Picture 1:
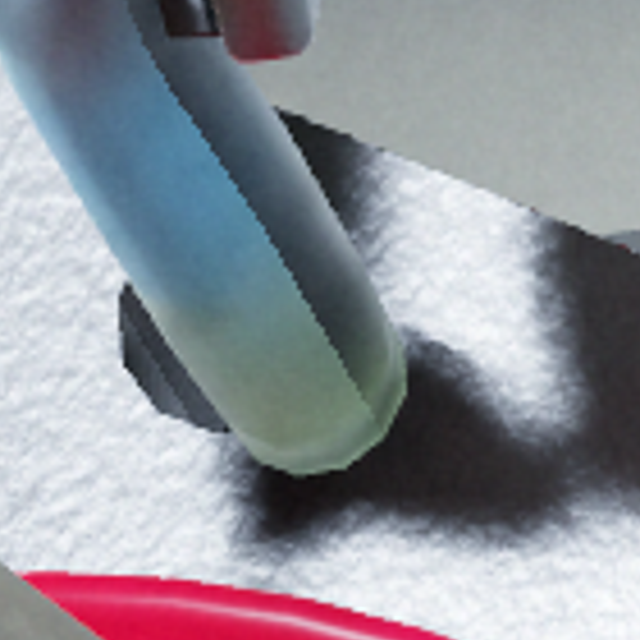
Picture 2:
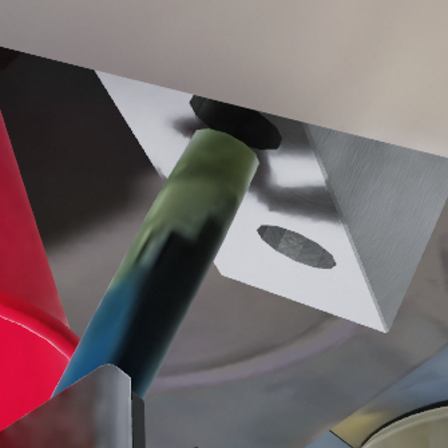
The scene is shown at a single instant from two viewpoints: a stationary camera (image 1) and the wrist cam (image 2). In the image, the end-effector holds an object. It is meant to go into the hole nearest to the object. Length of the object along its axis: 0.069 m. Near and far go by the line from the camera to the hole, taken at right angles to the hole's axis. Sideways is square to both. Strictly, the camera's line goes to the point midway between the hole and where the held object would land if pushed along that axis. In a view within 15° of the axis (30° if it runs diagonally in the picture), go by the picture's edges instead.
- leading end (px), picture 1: (317, 387)
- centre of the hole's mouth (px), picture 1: (240, 311)
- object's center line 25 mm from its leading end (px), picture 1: (212, 215)
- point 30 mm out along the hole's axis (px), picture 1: (134, 128)
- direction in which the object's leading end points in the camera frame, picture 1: [0.21, 0.35, 0.91]
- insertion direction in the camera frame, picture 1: [0.17, 0.31, 0.93]
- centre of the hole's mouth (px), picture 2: (235, 122)
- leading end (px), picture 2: (225, 149)
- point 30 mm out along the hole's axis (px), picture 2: (129, 327)
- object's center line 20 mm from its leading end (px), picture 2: (159, 277)
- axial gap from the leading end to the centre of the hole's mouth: 1 mm
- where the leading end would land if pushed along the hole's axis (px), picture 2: (230, 140)
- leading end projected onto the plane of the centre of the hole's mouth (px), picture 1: (322, 395)
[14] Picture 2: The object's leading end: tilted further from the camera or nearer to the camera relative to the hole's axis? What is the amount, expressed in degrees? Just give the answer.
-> 4° further
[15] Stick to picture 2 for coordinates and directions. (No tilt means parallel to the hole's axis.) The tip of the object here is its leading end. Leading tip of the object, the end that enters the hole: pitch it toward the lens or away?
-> Toward the lens
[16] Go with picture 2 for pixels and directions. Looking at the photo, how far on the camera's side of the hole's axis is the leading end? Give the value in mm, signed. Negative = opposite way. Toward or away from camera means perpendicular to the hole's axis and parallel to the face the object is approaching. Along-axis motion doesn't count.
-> -6
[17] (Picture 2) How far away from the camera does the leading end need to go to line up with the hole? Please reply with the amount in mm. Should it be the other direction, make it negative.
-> -6
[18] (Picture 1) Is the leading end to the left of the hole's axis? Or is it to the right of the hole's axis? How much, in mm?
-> 1 mm right
